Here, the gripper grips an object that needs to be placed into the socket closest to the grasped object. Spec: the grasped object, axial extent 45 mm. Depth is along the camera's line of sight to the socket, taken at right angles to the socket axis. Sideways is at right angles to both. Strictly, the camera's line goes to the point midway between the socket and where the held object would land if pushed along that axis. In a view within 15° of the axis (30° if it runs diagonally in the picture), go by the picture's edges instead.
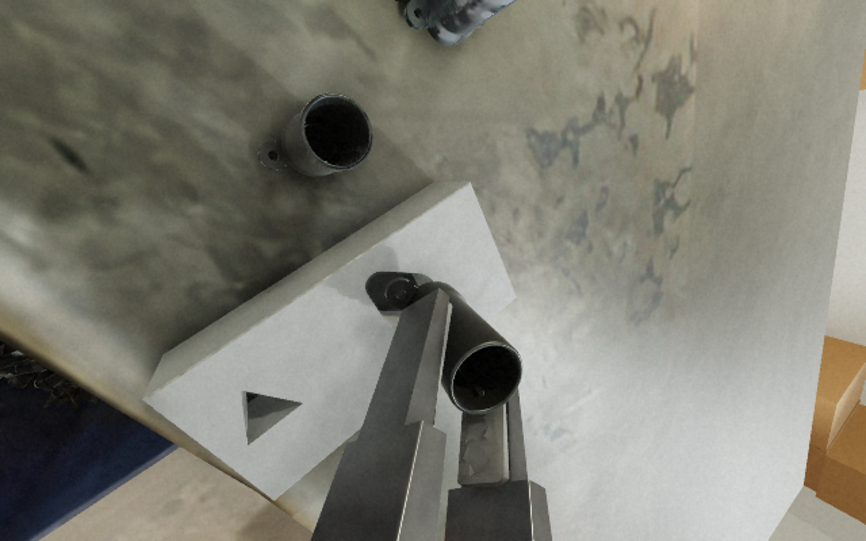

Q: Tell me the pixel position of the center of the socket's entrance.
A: (411, 302)
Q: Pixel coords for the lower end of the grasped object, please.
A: (432, 311)
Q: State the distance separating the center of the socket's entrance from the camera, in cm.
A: 14.1 cm
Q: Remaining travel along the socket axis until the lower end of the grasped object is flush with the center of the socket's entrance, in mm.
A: 16.4 mm
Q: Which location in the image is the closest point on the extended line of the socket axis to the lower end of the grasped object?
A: (430, 316)
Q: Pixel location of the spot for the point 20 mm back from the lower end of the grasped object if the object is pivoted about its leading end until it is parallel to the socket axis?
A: (461, 331)
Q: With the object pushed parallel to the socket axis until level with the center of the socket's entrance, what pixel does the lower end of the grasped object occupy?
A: (413, 298)
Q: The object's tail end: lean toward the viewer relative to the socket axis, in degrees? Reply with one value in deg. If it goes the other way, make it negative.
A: 6
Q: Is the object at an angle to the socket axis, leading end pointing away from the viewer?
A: yes
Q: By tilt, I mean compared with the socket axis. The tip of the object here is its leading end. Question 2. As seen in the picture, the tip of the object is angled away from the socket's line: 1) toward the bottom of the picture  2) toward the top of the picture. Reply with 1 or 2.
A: 2
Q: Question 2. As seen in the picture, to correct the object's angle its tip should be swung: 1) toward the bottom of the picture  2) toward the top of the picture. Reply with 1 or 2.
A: 1
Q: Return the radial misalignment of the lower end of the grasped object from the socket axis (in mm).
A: 2.1
